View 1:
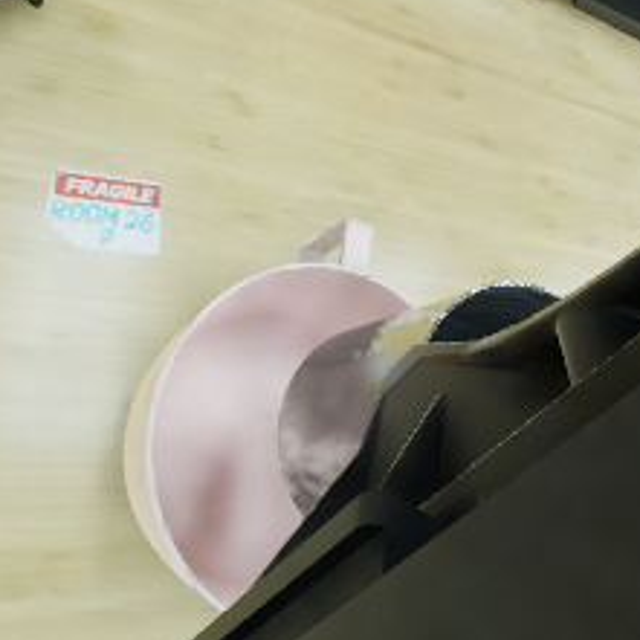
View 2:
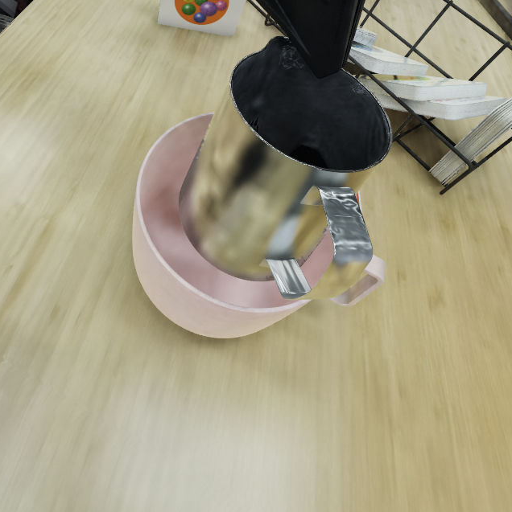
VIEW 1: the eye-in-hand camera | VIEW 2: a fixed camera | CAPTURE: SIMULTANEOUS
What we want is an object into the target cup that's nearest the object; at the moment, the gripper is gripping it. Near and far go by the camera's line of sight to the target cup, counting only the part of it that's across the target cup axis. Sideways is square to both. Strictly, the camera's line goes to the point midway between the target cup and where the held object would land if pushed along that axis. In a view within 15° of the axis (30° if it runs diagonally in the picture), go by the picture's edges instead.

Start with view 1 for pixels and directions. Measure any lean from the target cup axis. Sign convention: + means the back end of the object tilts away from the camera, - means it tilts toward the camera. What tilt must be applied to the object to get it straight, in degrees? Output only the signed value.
+3

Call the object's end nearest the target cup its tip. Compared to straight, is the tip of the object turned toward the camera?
No

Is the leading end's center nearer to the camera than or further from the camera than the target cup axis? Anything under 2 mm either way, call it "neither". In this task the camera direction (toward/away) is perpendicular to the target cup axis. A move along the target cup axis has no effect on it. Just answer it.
Further

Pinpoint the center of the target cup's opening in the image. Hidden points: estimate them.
[333, 435]

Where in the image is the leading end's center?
[377, 434]

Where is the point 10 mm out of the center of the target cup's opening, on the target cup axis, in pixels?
[346, 434]

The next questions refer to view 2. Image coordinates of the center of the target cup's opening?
[247, 194]

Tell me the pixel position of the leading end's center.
[247, 212]

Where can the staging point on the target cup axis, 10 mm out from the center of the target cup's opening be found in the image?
[252, 185]

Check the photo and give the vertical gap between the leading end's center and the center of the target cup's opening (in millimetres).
5

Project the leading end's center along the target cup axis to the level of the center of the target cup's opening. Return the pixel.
[244, 217]

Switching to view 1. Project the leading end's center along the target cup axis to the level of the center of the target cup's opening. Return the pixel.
[370, 435]
